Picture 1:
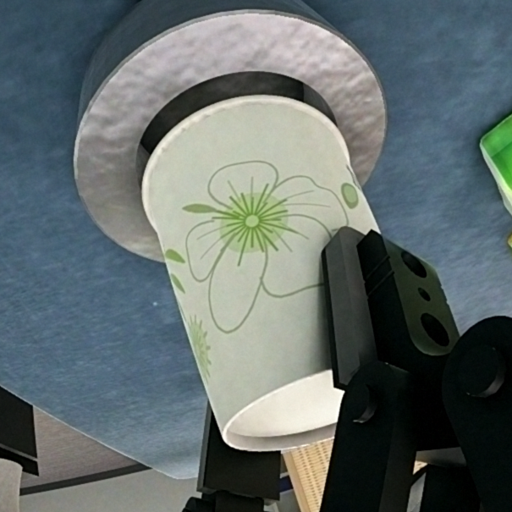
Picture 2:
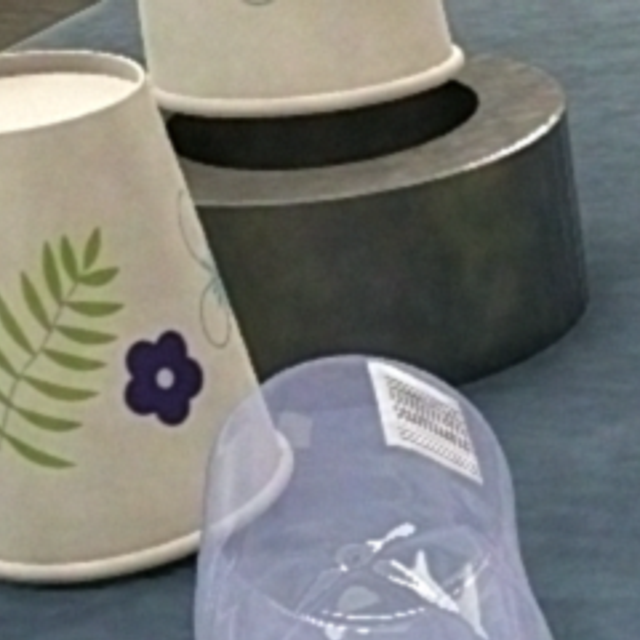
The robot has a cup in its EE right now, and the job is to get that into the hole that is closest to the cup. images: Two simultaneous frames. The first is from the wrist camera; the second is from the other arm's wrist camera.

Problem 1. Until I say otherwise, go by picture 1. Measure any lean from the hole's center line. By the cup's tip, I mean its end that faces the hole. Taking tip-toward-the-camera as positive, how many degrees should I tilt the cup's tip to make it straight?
4.0 degrees
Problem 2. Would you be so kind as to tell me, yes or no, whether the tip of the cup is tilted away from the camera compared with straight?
Yes
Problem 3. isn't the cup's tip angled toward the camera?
no
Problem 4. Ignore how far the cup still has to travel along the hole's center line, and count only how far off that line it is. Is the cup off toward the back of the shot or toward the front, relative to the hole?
Toward the back
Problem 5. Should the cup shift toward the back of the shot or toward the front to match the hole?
Toward the front
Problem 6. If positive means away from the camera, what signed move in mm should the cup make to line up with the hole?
-4.0 mm
